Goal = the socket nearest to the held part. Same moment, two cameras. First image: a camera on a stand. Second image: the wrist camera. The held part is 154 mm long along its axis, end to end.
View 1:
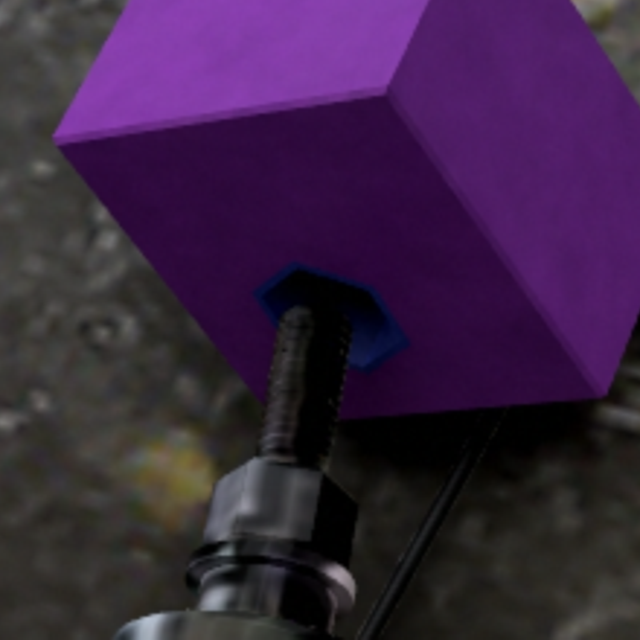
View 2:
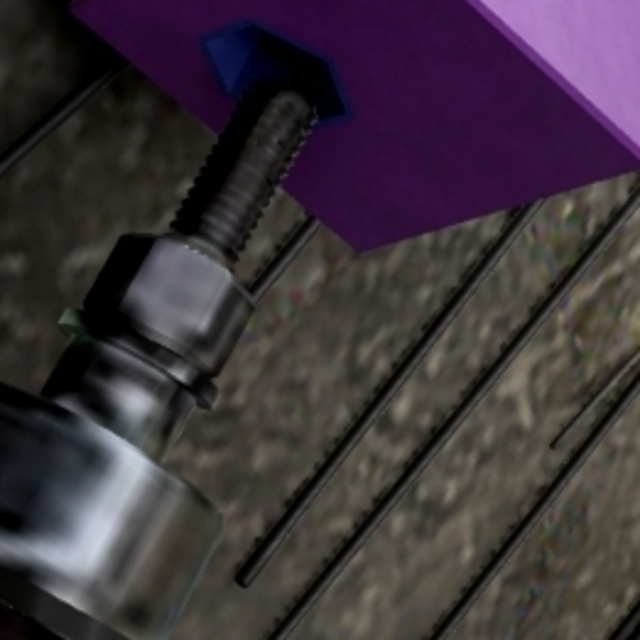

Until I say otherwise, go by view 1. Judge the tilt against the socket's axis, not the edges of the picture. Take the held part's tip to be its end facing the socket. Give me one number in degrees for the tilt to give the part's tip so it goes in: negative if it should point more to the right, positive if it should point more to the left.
-13.5°

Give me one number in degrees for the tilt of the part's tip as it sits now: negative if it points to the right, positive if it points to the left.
+13.5°

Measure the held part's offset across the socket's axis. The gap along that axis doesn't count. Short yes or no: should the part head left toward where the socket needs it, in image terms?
No

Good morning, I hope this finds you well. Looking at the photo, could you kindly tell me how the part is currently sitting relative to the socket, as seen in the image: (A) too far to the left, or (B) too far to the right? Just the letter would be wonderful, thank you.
A

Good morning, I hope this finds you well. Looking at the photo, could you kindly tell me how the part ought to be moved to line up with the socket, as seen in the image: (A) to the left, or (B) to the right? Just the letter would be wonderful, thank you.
B

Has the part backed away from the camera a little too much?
No

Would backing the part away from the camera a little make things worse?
No

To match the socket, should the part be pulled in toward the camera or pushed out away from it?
Pushed out

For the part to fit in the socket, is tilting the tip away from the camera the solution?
Yes
